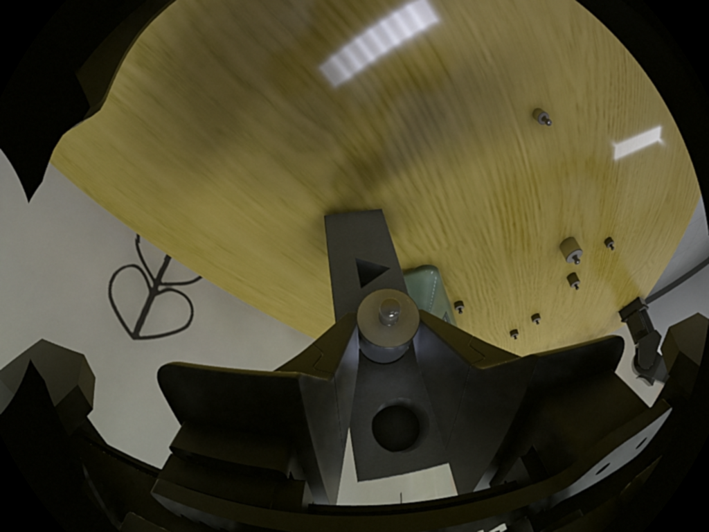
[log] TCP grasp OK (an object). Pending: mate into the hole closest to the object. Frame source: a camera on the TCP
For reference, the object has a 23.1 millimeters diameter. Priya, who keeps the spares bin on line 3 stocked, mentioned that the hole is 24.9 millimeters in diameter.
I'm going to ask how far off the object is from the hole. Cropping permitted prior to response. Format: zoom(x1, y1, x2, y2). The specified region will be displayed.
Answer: zoom(300, 270, 450, 420)
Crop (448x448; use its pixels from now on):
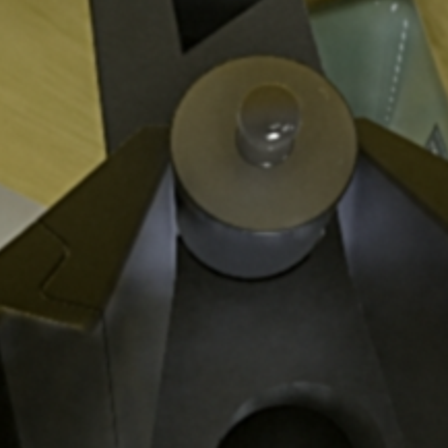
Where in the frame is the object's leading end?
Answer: (250, 202)
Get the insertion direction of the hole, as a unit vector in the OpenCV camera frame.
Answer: [0.03, 0.61, 0.79]
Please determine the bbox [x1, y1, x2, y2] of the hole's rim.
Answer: [171, 139, 327, 282]
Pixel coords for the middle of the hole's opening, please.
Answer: (249, 208)
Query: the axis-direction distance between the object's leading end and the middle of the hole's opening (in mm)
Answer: 8 mm
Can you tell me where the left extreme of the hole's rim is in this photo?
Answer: (173, 196)
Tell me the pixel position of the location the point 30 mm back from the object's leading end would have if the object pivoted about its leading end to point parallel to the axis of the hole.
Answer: (265, 103)
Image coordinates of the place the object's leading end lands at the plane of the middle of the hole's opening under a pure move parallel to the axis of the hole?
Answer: (247, 221)
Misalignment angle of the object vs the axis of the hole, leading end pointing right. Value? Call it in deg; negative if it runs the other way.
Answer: -1
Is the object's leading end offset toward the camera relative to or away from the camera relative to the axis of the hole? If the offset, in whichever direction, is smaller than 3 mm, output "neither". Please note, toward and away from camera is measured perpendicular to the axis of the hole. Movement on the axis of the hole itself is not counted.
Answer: neither
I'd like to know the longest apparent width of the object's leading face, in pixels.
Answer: 153 px
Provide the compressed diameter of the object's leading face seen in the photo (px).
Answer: 145 px
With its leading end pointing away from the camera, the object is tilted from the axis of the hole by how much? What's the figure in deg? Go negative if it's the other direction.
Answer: 6
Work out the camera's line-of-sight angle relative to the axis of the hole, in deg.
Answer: 23°
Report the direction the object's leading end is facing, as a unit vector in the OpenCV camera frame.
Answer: [0.04, 0.52, 0.85]
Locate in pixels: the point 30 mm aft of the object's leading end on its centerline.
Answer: (266, 130)
